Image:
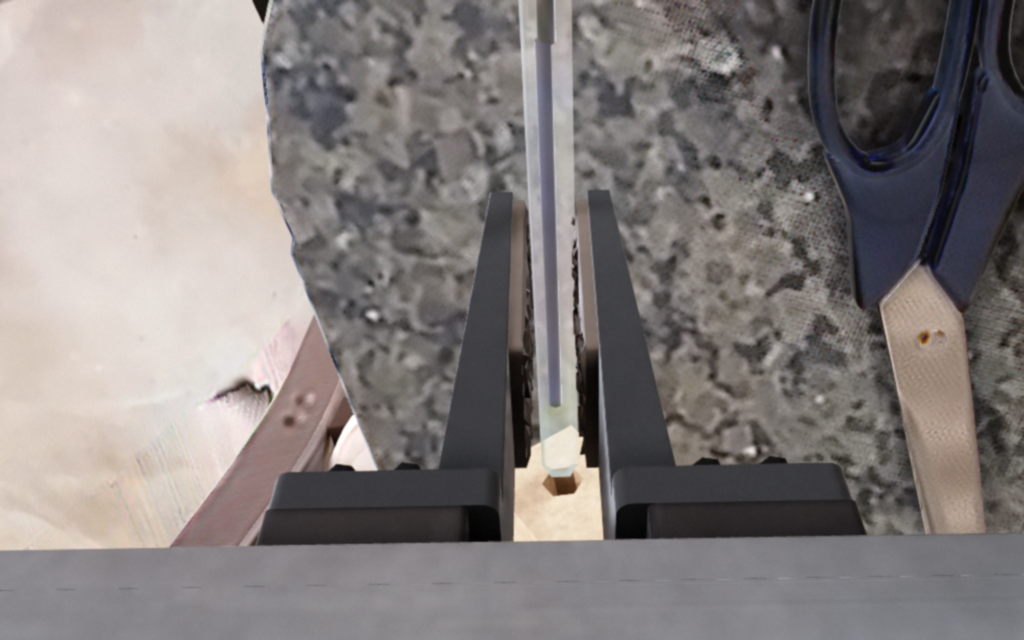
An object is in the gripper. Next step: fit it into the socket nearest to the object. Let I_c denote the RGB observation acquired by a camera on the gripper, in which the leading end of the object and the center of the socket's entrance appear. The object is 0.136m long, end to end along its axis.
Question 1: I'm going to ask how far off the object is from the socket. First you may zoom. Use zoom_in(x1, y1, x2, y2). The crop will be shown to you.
zoom_in(490, 350, 670, 530)
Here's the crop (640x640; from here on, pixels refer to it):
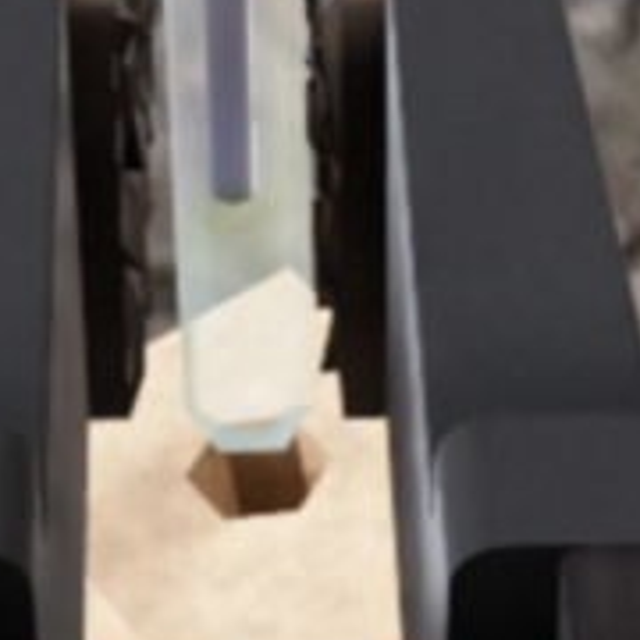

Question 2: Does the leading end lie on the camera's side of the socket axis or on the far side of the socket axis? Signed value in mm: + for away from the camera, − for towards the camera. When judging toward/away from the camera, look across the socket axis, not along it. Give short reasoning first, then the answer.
Leading end at (249, 409), socket at (259, 467)
Gap along the axis ≈ 3.7 mm
Pushed straight in, it lands at (257, 449)
Its miss has a component of 17.6 px away from the camera
Scale that way ≈ 11.76 px/mm
Offset = 17.6 / 11.76 = 1.5 mm
Final answer: 1.5

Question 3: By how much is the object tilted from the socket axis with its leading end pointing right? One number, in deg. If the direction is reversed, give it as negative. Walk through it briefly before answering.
Leading end at (249, 409)
30 mm back along its center line: (237, 69)
If it were straight, that would be at (171, 51)
The difference has a component of 60.1 px right
At about 17.48 px/mm, that's 60.1 / 17.48 = 3.4 mm
Its tail end leans asin(3.4 / 30) = 7° that way, so its leading end points left
Final answer: -7

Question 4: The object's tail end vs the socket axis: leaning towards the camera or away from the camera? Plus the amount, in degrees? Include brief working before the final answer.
Leading end at (249, 409)
30 mm back along its center line: (237, 69)
If it were straight, that would be at (171, 51)
The difference has a component of 27.4 px towards the camera
At about 11.45 px/mm, that's 27.4 / 11.45 = 2.4 mm
Its tail end leans asin(2.4 / 30) = 5° that way, so its leading end points away from the camera
Final answer: 5 deg towards

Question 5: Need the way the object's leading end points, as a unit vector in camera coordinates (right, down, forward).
[0.05, 0.74, 0.67]
